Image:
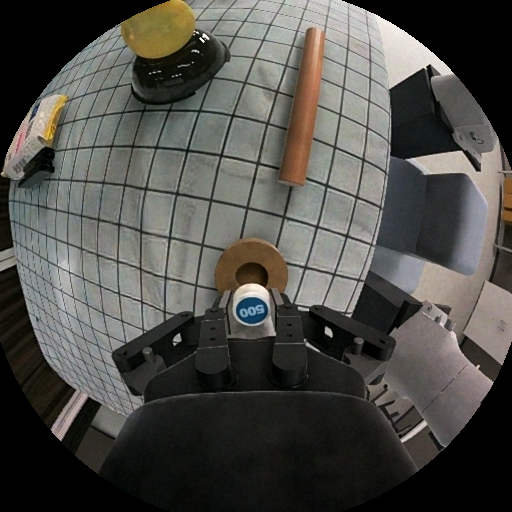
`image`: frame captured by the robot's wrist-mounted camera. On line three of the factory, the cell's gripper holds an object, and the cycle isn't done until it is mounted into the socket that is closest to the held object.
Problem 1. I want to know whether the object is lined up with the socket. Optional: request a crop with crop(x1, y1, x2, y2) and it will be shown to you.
crop(210, 240, 310, 340)
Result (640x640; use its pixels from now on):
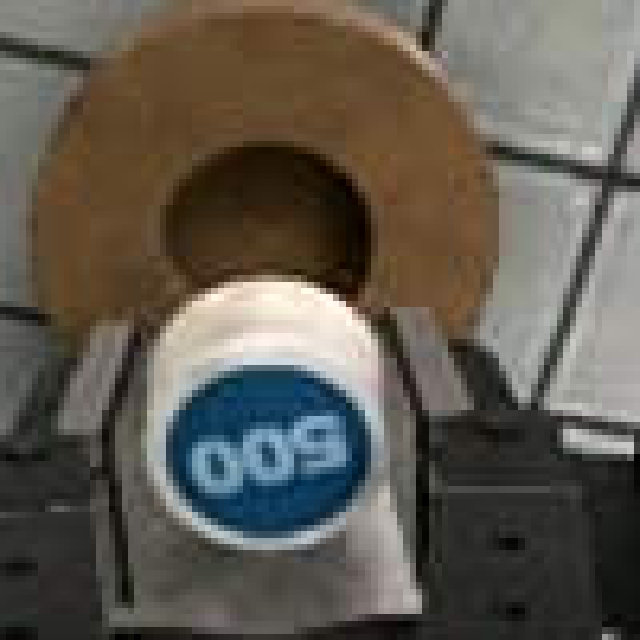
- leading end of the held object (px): (266,386)
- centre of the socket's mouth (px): (266,246)
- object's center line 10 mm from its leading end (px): (267,424)
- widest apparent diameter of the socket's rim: 218 px
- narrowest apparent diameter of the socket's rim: 200 px
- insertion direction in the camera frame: [-0.05, -0.26, 0.96]

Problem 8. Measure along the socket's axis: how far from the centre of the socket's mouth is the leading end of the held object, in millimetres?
Can't tell exactly from this far: probably 16 to 35 mm. A closer look would settle it.
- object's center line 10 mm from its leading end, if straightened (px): (268,424)
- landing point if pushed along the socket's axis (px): (261,297)

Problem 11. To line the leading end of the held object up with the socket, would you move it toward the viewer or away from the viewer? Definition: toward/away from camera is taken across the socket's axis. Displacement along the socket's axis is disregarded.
toward

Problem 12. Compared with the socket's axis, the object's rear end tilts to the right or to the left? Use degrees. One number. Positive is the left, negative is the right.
0
